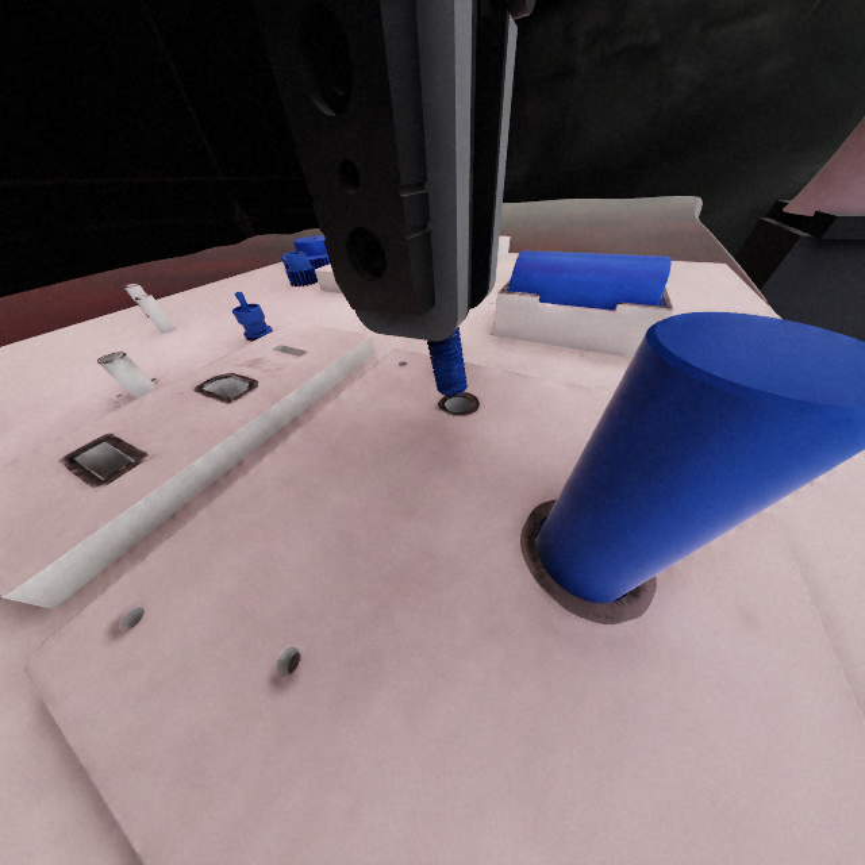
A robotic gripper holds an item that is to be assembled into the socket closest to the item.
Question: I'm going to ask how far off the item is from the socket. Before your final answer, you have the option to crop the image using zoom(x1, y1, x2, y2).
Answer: zoom(370, 290, 550, 470)
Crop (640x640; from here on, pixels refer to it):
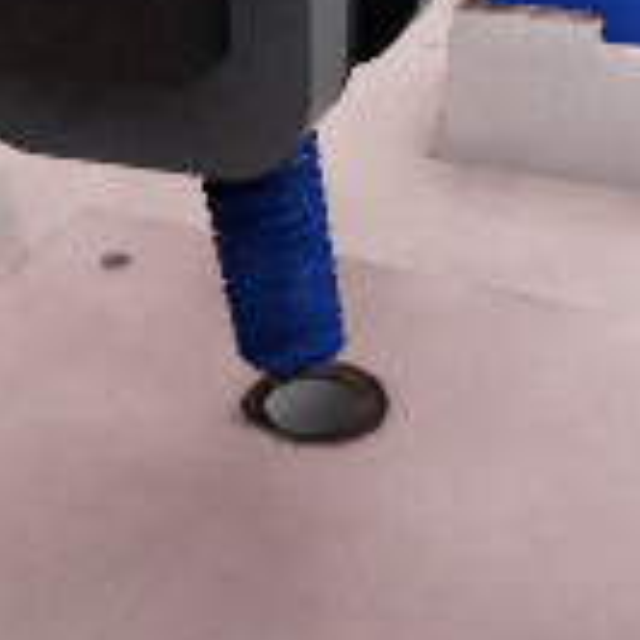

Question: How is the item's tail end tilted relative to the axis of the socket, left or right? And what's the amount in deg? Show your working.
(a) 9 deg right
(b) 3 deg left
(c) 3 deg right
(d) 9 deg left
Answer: Leading end at (291, 347)
10 mm back along its center line: (269, 222)
If it were straight, that would be at (292, 225)
The difference has a component of 23.7 px left
At about 14.66 px/mm, that's 23.7 / 14.66 = 1.6 mm
Its tail end leans asin(1.6 / 10) = 9° that way, so its leading end points right
Final answer: d

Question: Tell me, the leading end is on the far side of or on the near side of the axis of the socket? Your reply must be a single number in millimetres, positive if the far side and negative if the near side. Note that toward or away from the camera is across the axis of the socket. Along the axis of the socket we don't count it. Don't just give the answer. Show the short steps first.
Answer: Leading end at (291, 347), socket at (315, 402)
Gap along the axis ≈ 10.1 mm
Pushed straight in, it lands at (290, 448)
Its miss has a component of 46.2 px to the near side
Scale that way ≈ 7.55 px/mm
Offset = 46.2 / 7.55 = 6.1 mm
Final answer: -6.1
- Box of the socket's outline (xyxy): [265, 372, 366, 434]
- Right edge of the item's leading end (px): (346, 339)
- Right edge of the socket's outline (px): (366, 402)
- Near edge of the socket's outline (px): (315, 435)
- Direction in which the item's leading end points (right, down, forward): [0.20, 0.75, 0.63]
